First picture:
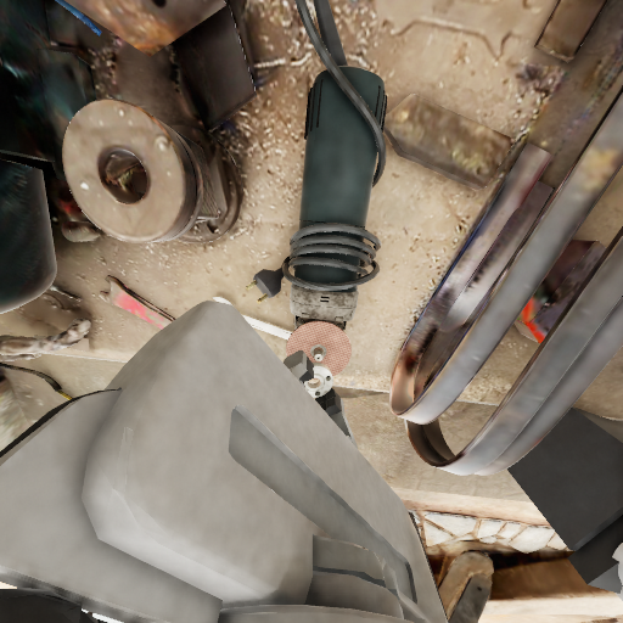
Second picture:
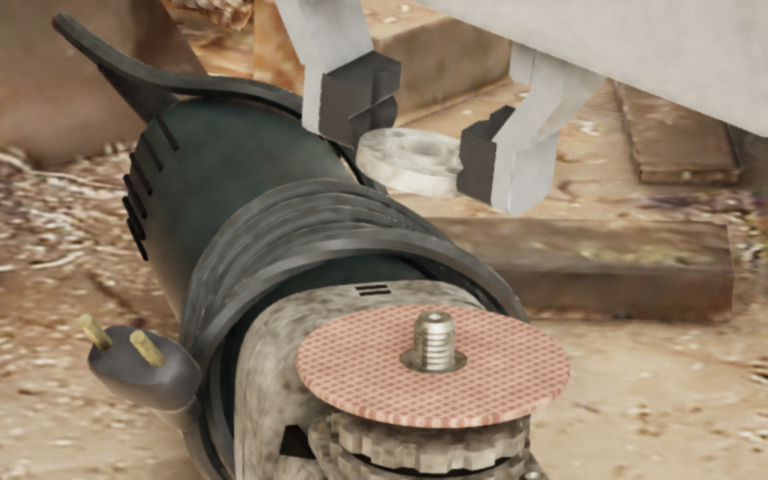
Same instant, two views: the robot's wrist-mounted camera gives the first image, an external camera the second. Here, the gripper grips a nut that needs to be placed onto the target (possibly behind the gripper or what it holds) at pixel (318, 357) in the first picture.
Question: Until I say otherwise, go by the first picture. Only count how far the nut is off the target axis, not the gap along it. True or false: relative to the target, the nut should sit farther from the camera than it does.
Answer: True

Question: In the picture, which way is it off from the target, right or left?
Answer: left

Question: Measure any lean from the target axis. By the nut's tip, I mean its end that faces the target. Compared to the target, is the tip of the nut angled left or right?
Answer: Left.

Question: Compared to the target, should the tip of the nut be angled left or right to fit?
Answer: Right.

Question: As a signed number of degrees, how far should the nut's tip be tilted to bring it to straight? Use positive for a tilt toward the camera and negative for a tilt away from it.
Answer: -2°
